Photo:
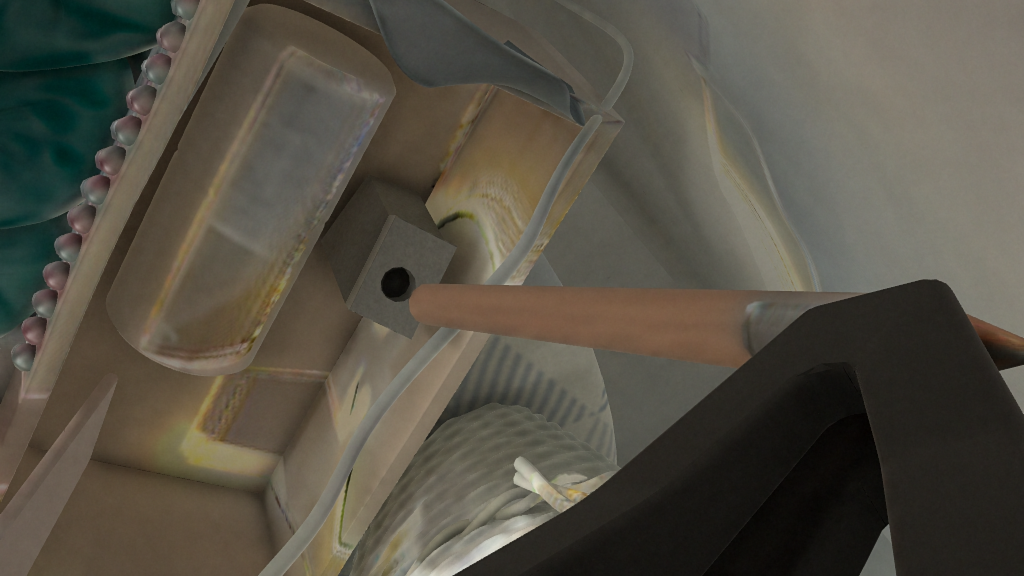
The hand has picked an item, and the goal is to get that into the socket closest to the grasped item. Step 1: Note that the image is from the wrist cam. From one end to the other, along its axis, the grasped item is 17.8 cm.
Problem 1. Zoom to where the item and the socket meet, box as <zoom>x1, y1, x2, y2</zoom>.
<zoom>360, 200, 510, 350</zoom>
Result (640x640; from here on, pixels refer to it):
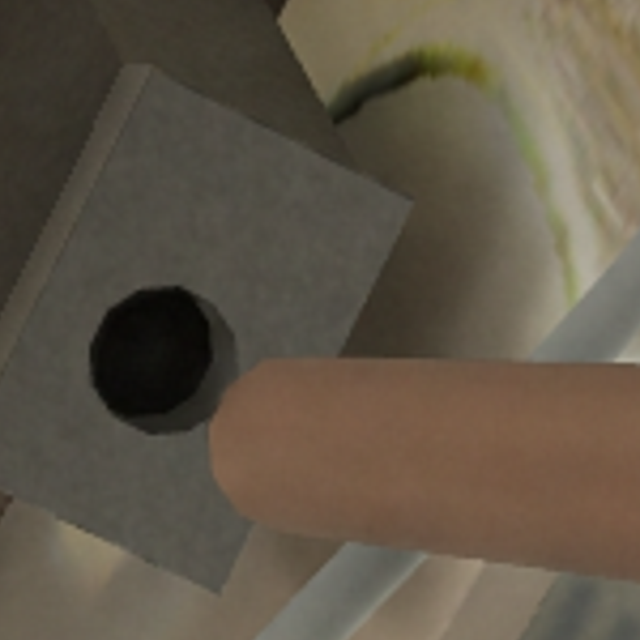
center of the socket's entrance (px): (163, 360)
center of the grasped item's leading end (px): (293, 444)
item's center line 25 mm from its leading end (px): (442, 456)
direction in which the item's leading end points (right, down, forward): [-0.36, -0.01, 0.93]
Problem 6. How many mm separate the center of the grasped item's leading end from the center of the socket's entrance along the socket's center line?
Hard to tell when looking along the axis: about 75 to 111 mm. A side view would help.
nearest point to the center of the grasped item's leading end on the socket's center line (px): (316, 458)
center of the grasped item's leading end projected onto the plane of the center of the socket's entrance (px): (146, 349)
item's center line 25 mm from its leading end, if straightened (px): (356, 484)
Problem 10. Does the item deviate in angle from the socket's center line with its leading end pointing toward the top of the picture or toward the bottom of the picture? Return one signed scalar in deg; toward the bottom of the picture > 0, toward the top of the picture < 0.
3
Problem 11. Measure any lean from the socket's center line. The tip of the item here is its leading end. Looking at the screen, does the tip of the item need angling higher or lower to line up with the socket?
Higher
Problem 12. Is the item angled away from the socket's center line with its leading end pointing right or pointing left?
left
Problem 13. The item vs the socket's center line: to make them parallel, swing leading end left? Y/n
no
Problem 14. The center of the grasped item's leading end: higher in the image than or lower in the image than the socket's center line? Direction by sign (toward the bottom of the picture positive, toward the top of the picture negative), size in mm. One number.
-0.8
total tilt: 10°
